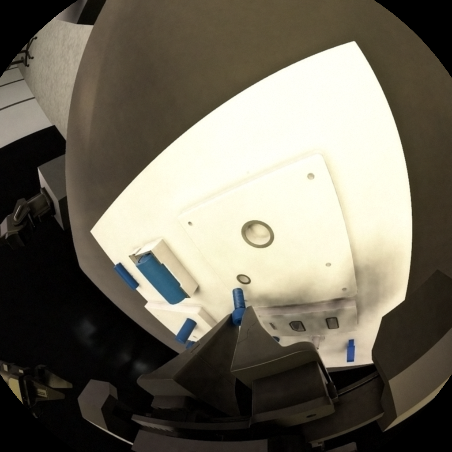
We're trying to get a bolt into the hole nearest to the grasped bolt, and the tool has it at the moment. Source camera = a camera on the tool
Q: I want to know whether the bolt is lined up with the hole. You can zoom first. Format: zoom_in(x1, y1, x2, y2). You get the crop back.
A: zoom_in(180, 260, 280, 360)
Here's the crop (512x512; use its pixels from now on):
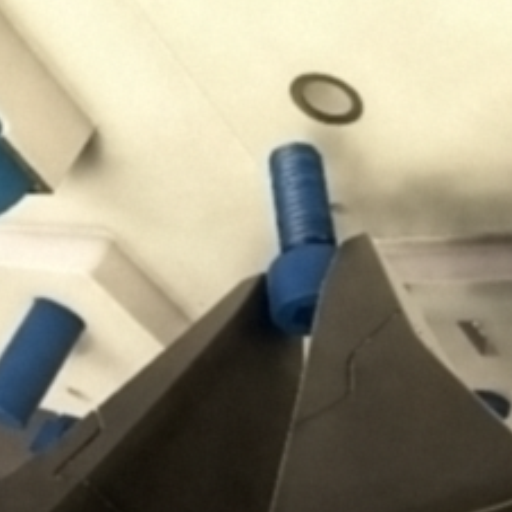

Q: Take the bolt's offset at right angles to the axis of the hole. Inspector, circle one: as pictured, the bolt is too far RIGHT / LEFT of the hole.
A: Left

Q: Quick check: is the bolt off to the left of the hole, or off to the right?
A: It's off to the left.

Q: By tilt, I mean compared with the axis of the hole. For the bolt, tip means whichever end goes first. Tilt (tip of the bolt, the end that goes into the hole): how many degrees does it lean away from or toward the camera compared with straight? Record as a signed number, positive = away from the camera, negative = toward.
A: 10.0°

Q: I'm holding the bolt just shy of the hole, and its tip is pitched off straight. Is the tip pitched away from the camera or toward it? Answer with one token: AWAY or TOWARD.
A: AWAY

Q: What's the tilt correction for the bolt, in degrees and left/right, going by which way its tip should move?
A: 25.1° right

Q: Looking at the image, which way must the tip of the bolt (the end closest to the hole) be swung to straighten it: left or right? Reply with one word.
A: right
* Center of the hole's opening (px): (326, 99)
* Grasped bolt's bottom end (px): (294, 158)
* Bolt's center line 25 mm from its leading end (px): (316, 295)
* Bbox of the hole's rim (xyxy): [300, 81, 351, 117]
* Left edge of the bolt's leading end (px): (269, 156)
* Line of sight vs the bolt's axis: 51.5 degrees
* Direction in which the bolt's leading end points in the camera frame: [-0.07, -0.51, 0.86]
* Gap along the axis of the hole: 13.2 mm
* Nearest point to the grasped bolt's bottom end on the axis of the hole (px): (298, 161)
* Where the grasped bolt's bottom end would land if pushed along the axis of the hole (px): (322, 97)
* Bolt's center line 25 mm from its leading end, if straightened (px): (232, 291)
